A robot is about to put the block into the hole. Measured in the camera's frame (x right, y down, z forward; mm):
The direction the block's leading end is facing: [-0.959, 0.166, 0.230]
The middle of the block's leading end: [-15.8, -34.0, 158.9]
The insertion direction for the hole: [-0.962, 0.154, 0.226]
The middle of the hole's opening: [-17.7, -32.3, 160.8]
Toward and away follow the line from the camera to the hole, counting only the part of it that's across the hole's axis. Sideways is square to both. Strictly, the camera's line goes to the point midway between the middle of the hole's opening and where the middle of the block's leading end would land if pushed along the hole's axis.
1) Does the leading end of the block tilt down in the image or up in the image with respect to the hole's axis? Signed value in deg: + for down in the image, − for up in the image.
1
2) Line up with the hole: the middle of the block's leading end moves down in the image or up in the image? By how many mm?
Down, 1.7 mm
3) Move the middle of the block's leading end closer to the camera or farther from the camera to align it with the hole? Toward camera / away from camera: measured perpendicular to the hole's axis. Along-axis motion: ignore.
Farther
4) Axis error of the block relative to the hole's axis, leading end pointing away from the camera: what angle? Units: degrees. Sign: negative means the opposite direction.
0
